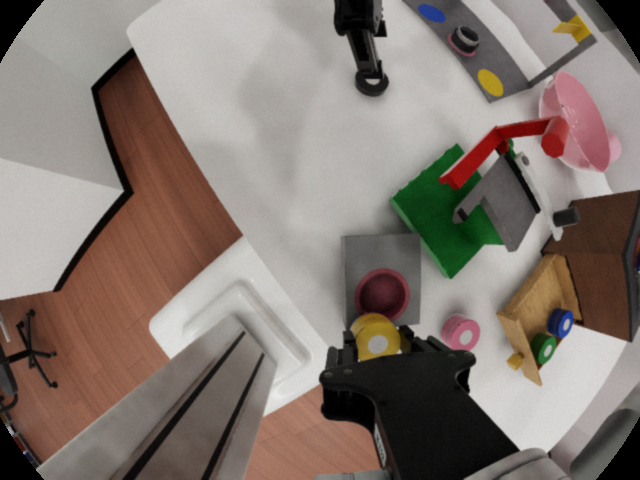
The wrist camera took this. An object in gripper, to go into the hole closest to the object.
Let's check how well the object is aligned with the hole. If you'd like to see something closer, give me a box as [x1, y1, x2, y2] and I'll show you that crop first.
[300, 270, 460, 430]
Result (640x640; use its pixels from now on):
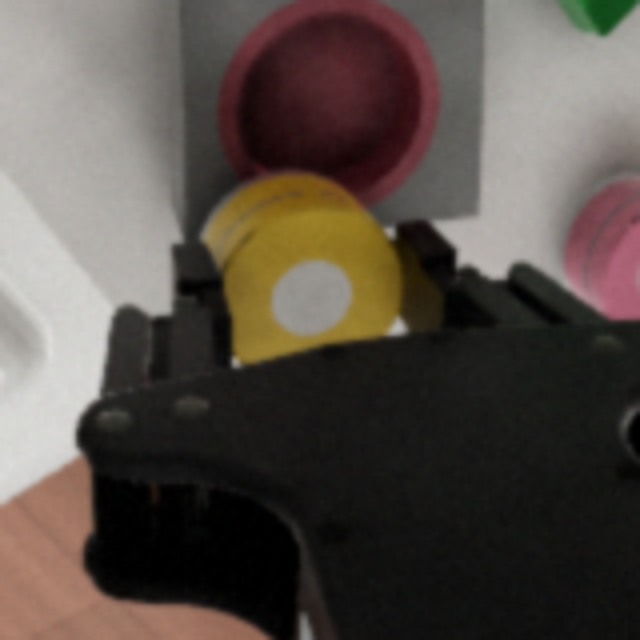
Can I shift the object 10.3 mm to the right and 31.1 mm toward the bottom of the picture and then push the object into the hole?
Not yet. That move goes the wrong way. Move the object 10.3 mm to the right and 31.1 mm toward the top of the picture. Then guide it straight in.
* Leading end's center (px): [283, 251]
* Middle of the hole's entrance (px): [331, 108]
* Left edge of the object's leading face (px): [197, 254]
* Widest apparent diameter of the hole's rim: 194 px
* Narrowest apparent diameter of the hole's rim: 178 px
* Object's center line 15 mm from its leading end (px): [298, 276]
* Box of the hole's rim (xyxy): [237, 13, 422, 199]
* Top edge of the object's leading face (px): [287, 169]
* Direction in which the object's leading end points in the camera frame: [-0.01, 0.01, 1.00]
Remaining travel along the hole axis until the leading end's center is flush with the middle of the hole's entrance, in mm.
Hard to tell from this far: roughly 0 to 7 mm. A closer look would help.
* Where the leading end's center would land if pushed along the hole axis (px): [279, 245]
